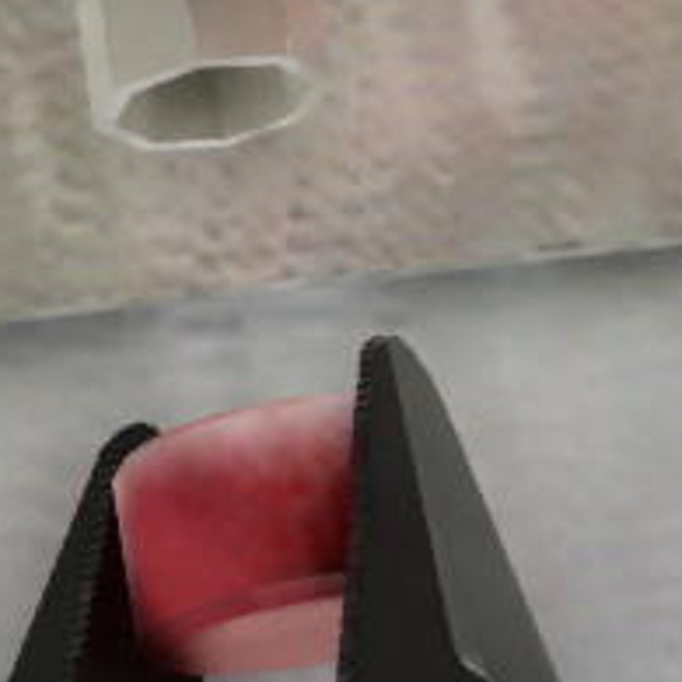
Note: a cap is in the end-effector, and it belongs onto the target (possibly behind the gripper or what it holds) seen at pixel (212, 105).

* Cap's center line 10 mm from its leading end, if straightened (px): (295, 593)
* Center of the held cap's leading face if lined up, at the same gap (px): (269, 430)
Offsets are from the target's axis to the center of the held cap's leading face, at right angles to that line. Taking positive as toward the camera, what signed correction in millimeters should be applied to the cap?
+7 mm
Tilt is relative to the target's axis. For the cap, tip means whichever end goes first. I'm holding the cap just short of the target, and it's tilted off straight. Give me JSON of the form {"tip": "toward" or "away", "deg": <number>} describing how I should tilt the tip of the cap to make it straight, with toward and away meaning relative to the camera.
{"tip": "toward", "deg": 5}
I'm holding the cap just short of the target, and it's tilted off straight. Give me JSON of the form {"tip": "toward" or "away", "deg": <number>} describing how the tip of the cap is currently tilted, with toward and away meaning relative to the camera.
{"tip": "away", "deg": 5}
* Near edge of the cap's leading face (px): (261, 399)
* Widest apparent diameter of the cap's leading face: 319 px
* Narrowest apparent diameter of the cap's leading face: 95 px
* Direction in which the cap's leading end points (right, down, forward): [-0.16, -0.85, 0.51]
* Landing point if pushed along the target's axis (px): (215, 137)
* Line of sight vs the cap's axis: 73°
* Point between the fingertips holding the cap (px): (268, 387)
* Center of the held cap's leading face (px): (270, 450)
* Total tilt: 5°
